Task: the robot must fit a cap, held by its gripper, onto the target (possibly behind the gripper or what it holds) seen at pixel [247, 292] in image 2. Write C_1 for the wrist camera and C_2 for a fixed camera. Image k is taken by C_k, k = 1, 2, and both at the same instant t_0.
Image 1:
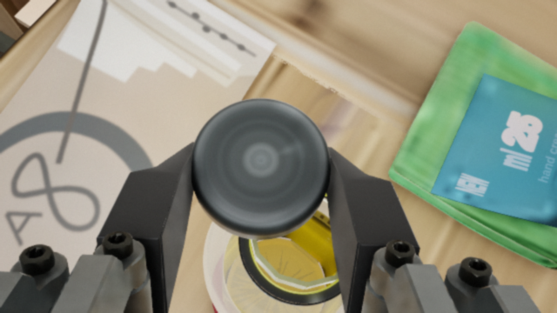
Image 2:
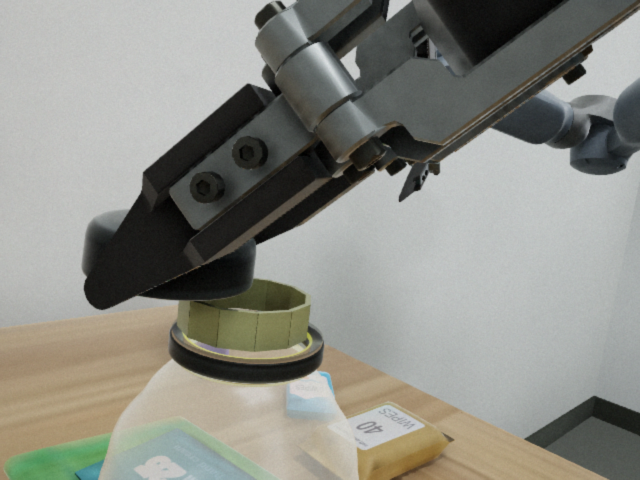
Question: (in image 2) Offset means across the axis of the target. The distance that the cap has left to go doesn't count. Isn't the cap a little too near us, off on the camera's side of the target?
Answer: Yes
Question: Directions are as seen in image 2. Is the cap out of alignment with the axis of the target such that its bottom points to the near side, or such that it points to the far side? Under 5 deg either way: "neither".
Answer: neither
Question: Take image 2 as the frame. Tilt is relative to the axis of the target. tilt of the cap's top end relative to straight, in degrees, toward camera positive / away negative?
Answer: +2°
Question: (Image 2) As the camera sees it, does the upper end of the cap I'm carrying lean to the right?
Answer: Yes
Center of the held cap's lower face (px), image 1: (260,172)
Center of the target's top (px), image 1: (307,227)
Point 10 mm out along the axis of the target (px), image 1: (311,220)
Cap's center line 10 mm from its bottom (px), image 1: (260,163)
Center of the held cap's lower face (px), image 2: (170,274)
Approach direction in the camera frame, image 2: [-0.12, 0.98, 0.17]
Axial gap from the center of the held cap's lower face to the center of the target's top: 5.3 mm
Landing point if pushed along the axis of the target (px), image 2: (168,295)
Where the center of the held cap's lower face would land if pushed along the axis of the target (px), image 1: (260,177)
